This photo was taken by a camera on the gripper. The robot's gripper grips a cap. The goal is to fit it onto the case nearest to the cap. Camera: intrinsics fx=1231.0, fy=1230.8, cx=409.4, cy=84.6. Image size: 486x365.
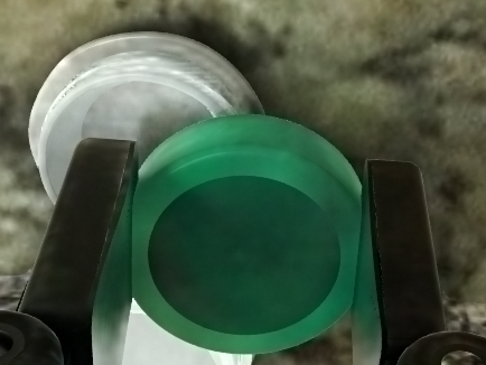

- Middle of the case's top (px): (142, 167)
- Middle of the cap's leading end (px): (248, 218)
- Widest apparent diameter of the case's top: 213 px
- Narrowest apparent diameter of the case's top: 178 px
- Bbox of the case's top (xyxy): [35, 73, 247, 254]
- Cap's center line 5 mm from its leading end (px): (246, 239)
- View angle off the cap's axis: 33°
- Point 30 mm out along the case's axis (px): (92, 310)
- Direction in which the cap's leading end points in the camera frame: [-0.07, -0.44, 0.89]
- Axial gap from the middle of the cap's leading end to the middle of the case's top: 1.7 mm
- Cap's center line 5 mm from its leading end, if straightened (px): (244, 239)
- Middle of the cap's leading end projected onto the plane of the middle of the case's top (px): (249, 211)
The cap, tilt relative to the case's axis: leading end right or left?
Left
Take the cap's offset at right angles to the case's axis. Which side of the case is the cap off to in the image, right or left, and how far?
Right, 14.6 mm
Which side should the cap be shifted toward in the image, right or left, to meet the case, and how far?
Left, 14.6 mm
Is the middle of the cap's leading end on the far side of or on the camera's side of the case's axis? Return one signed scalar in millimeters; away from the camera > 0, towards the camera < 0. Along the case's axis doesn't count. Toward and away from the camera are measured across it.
2.5
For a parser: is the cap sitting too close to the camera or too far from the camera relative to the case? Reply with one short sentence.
It is too far from the camera.
